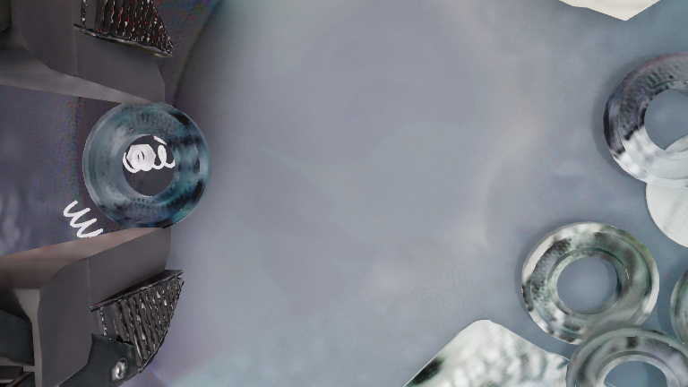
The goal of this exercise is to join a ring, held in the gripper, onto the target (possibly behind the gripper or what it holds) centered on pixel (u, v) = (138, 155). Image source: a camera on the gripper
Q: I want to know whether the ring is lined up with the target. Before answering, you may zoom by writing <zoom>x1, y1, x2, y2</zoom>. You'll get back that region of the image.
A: <zoom>70, 70, 270, 270</zoom>
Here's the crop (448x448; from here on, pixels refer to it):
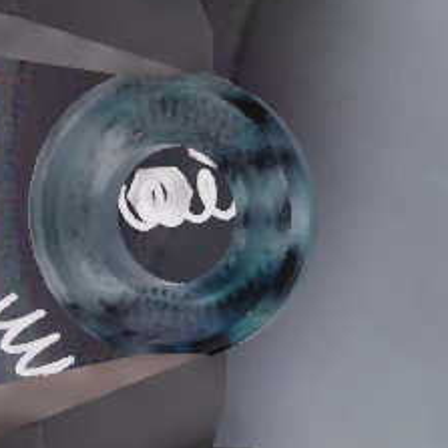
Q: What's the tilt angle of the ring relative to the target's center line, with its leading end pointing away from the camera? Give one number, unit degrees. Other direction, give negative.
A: 1
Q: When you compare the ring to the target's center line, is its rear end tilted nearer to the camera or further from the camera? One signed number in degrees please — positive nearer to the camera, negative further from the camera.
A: 1
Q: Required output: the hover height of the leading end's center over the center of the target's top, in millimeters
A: 6 mm
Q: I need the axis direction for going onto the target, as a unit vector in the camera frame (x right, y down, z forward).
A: [0.12, -0.08, 0.99]
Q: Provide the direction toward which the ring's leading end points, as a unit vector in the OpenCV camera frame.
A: [0.10, -0.05, 0.99]
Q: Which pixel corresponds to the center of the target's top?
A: (152, 193)
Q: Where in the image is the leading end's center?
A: (182, 215)
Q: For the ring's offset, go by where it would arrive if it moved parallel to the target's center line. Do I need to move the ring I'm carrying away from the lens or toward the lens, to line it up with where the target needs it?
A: I need to move it away from the lens.
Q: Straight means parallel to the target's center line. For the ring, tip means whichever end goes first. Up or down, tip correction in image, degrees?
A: Up 2°
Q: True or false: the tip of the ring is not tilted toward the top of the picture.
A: True
